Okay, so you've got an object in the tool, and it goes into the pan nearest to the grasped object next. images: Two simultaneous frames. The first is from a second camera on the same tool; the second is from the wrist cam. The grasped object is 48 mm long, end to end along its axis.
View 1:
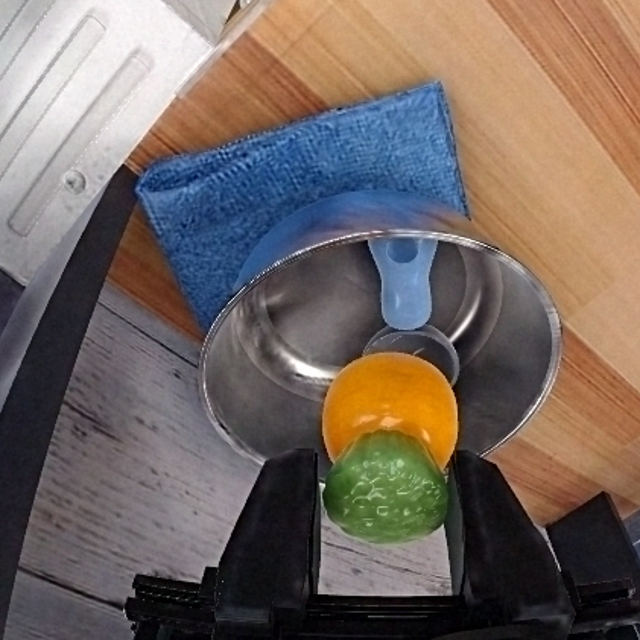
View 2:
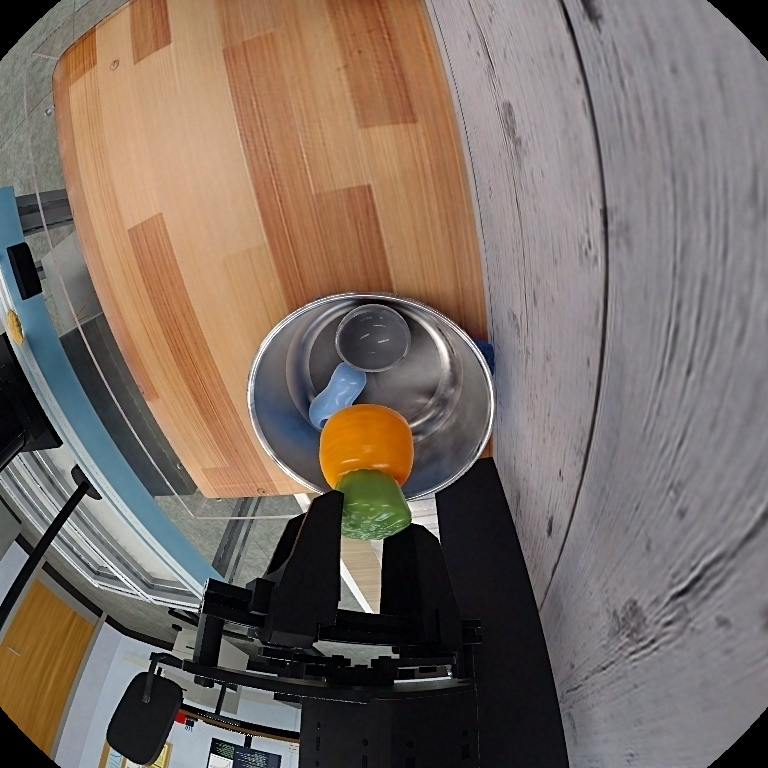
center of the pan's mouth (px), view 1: [388, 386]
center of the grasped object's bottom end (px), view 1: [390, 397]
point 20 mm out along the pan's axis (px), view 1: [398, 435]
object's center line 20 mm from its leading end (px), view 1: [390, 441]
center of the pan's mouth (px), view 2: [368, 419]
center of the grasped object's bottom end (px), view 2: [366, 429]
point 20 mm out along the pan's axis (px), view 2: [365, 448]
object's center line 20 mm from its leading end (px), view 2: [366, 467]
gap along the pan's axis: 5.9 mm
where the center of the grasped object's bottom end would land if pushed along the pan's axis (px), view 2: [367, 421]
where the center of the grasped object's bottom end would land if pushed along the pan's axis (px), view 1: [387, 384]
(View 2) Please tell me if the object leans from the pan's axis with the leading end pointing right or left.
left
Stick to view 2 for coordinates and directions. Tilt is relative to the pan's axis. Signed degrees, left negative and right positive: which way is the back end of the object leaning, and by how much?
+4.2°
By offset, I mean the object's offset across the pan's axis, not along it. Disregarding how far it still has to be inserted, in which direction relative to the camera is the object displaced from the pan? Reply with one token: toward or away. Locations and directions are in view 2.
away
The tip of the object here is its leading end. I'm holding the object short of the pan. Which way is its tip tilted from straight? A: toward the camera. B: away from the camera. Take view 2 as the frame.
A
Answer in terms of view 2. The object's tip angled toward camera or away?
toward
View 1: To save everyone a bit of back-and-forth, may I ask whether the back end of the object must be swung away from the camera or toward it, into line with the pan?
Away
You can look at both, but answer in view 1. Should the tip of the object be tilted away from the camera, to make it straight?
No
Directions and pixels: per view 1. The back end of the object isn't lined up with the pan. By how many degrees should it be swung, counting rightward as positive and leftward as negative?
+7.8°
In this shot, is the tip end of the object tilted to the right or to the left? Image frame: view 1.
It's tilted to the right.
